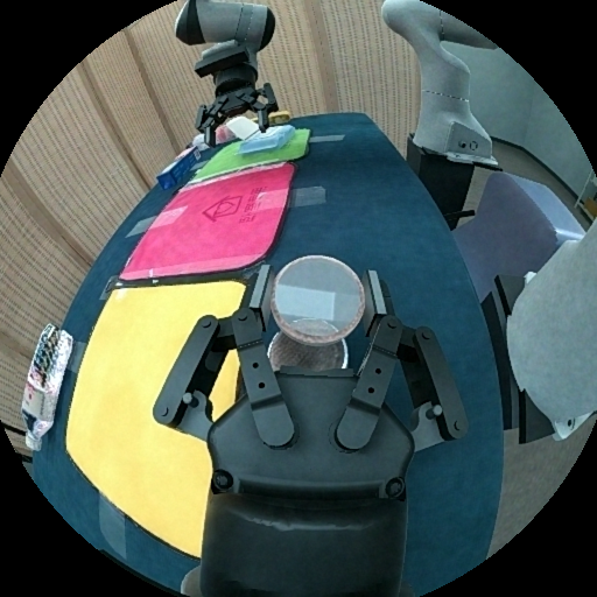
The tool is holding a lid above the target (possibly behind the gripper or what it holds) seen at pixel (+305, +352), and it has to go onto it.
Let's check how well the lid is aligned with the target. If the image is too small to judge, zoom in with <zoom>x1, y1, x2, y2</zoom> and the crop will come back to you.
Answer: <zoom>210, 180, 450, 420</zoom>
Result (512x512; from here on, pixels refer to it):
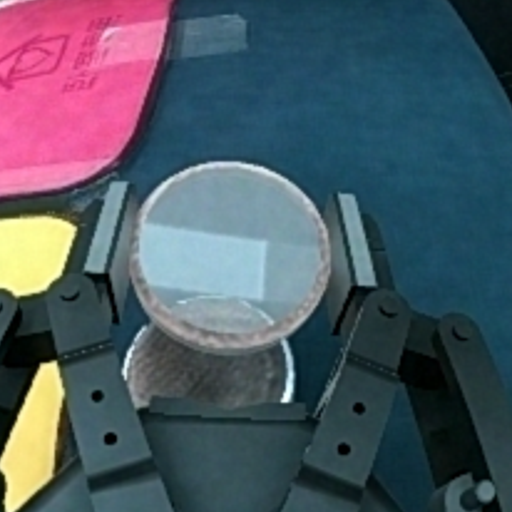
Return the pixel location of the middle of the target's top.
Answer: [204, 369]
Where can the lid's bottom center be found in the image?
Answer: [228, 258]
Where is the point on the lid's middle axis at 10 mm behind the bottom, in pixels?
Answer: [230, 244]
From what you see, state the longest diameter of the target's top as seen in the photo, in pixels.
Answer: 164 px
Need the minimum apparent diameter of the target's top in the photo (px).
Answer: 151 px
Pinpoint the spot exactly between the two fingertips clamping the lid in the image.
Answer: [231, 214]
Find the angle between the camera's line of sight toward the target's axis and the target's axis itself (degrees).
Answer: 21 degrees
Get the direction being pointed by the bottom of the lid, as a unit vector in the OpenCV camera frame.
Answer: [0.02, 0.41, 0.91]
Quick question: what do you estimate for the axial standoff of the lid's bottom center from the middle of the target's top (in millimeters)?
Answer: 22 mm
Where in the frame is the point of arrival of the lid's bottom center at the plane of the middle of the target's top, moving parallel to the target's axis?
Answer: [235, 292]
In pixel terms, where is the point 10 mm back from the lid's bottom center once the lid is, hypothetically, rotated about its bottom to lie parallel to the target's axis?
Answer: [224, 240]
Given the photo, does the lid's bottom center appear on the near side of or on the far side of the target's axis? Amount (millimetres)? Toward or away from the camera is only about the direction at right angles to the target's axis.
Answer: far side, 23 mm
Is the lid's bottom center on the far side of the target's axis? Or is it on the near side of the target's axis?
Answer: far side
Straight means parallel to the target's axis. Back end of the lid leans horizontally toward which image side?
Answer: Right
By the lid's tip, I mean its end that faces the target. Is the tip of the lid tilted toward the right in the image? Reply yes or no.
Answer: no
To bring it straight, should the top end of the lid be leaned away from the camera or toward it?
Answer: Lean it 11 degrees away from the camera.
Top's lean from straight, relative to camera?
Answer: 11° toward the camera.
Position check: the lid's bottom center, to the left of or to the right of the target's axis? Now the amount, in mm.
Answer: right, 18 mm
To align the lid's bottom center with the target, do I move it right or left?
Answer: left
